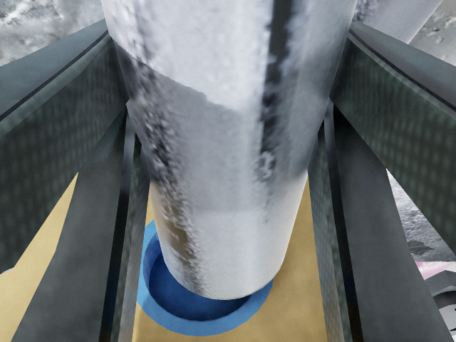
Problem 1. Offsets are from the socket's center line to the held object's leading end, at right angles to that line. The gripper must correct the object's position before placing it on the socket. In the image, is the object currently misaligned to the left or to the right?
To the right

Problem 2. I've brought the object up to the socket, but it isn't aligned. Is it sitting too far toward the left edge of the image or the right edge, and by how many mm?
The right edge, 6.0 mm

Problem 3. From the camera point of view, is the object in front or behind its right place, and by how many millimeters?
In front, 1.0 mm

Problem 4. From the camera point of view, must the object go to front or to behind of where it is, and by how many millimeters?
To behind, 1.0 mm

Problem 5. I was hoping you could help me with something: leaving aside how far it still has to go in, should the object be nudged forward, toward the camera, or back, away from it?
back
